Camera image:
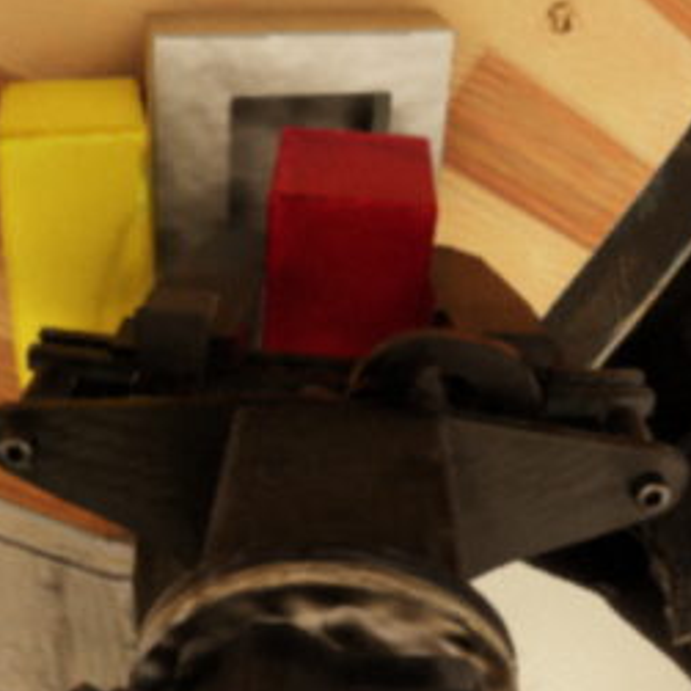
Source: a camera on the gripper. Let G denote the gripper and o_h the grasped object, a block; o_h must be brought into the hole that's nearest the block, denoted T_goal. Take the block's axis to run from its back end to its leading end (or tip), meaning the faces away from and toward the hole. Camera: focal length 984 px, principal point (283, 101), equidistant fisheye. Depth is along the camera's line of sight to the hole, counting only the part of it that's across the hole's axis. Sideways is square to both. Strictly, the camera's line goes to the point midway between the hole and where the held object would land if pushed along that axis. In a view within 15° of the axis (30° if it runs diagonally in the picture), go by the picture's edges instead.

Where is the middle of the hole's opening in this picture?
(304, 237)
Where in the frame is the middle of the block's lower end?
(343, 263)
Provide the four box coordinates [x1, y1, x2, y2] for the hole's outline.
[224, 91, 392, 366]
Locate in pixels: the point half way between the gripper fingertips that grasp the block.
(343, 283)
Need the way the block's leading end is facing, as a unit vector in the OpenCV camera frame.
[0.08, -0.37, 0.93]
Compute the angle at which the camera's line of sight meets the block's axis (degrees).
31
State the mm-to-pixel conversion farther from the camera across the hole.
3.9
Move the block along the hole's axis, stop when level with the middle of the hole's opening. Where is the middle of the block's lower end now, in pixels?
(332, 241)
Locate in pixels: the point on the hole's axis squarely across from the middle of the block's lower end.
(314, 259)
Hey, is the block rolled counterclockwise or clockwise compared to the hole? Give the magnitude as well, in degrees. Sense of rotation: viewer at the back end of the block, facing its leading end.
0 deg
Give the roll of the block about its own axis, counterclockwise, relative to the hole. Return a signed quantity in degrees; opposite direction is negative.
0
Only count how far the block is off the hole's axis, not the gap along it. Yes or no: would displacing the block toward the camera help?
Yes
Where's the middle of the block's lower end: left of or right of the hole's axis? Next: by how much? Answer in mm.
5.1 mm right
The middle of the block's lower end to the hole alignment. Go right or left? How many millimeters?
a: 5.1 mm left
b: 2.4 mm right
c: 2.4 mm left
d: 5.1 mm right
a
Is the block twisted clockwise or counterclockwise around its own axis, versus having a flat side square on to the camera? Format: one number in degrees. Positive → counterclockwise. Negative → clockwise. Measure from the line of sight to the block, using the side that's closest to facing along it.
-2
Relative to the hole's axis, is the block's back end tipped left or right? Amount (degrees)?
15 deg left
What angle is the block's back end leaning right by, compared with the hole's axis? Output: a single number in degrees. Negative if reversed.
-15
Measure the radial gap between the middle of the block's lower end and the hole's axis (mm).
6.5
